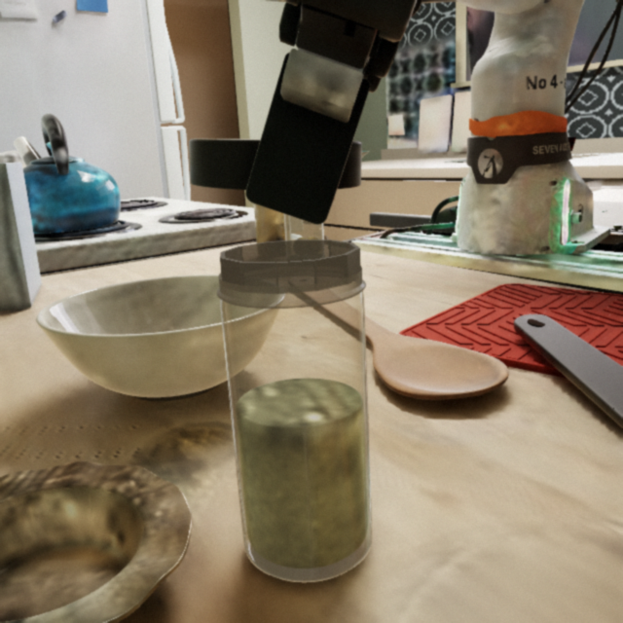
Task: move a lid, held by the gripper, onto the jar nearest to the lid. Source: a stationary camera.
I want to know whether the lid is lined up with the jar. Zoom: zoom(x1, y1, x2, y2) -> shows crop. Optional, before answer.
zoom(80, 60, 410, 390)
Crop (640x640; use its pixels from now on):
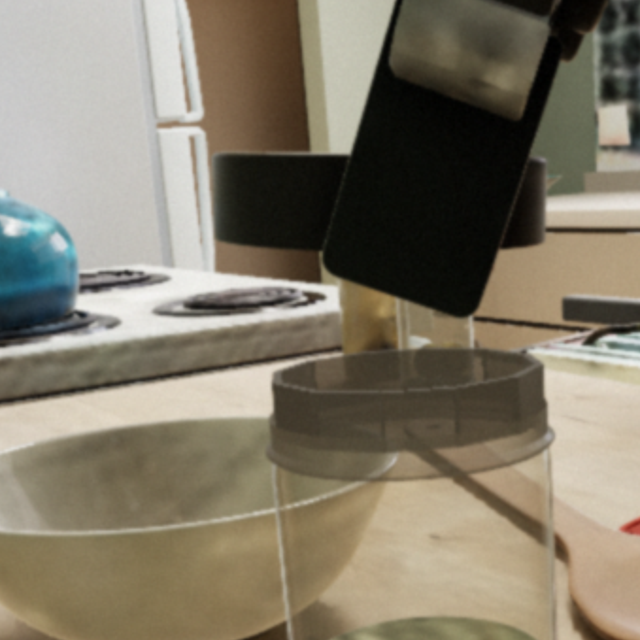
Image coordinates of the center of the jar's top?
[406, 366]
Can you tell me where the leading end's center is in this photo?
[381, 239]
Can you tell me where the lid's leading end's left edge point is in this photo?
[216, 237]
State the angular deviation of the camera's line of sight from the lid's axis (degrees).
85.8°
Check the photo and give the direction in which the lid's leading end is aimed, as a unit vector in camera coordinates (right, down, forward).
[-0.01, 0.96, 0.27]
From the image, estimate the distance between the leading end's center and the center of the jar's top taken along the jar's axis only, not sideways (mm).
21 mm
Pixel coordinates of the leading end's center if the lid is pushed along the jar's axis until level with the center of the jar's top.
[390, 371]
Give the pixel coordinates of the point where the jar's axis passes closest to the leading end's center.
[397, 236]
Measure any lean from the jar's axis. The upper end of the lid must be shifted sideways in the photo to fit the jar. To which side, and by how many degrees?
Left, 4.0°
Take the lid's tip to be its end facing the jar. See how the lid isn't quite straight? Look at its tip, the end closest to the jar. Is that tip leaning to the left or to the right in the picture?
Left
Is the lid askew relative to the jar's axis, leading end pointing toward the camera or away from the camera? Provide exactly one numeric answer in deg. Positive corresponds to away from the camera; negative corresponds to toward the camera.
0.5
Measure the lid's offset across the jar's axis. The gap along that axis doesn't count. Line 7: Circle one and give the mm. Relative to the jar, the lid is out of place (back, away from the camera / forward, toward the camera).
Forward, toward the camera, 4 mm
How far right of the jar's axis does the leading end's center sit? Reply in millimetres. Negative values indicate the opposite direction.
-3
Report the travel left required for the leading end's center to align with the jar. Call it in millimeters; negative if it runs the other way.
-3
